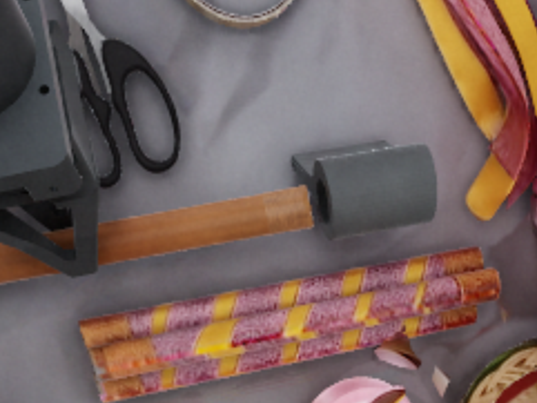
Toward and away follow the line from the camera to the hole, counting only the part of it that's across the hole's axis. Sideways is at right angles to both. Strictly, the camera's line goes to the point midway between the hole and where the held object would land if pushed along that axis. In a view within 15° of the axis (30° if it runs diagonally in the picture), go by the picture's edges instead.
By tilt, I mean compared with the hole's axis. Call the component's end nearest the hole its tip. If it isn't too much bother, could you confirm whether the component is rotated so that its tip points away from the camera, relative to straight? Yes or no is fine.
No

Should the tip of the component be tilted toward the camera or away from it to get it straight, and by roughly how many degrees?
Away from the camera, 8.9°
